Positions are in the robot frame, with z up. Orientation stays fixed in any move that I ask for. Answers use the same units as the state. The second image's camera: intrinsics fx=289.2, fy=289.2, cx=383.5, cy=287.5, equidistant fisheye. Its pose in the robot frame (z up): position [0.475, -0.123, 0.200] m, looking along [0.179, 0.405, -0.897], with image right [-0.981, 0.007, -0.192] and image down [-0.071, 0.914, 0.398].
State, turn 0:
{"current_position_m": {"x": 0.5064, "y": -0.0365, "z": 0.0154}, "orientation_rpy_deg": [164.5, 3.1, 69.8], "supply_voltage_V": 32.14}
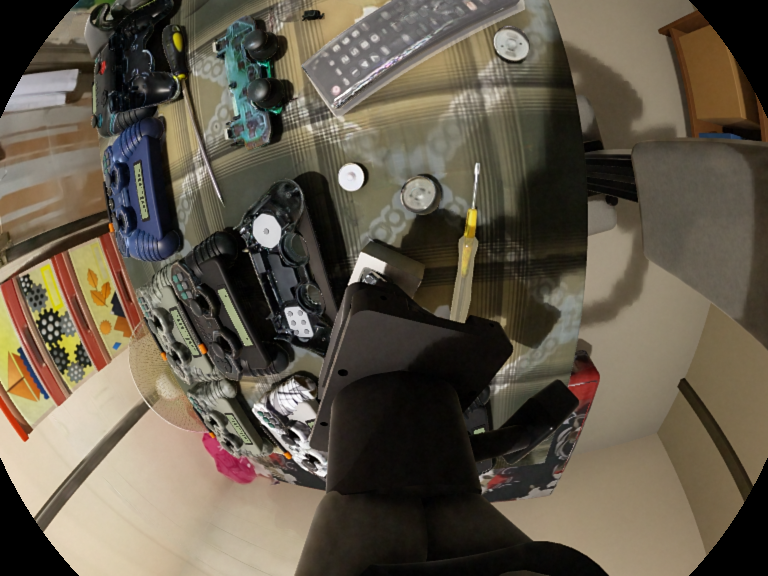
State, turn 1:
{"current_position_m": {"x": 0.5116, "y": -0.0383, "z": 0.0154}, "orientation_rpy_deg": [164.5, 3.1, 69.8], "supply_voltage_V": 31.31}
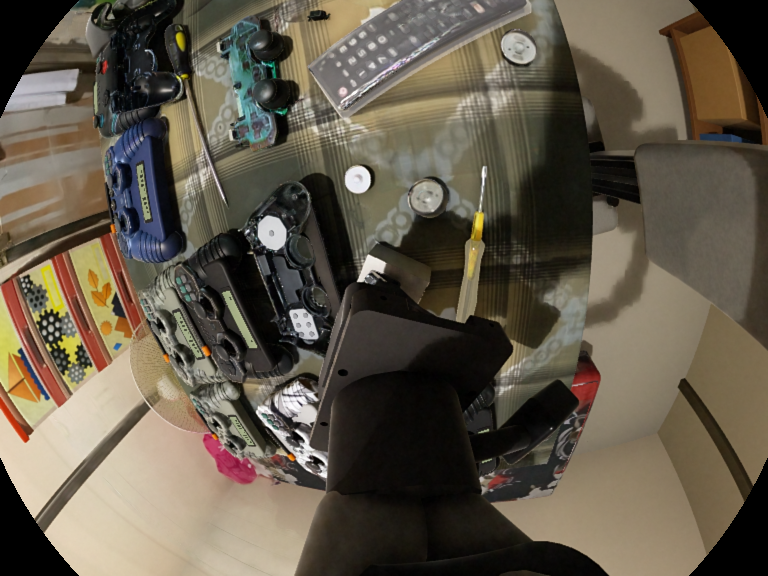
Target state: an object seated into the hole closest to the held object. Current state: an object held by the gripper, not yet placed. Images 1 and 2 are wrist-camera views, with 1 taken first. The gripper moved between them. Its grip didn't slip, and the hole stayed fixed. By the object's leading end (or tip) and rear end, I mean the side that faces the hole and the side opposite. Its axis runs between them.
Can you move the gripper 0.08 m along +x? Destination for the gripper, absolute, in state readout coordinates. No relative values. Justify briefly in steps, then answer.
Now at {"x": 0.5116, "y": -0.0383, "z": 0.0154}
Move by {"x": 0.0800, "y": 0.0000, "z": 0.0000}
x: 0.5116 + 0.0800 = 0.5916
y: -0.0383 + 0.0000 = -0.0383
z: 0.0154 + 0.0000 = 0.0154
Answer: {"x": 0.5916, "y": -0.0383, "z": 0.0154}
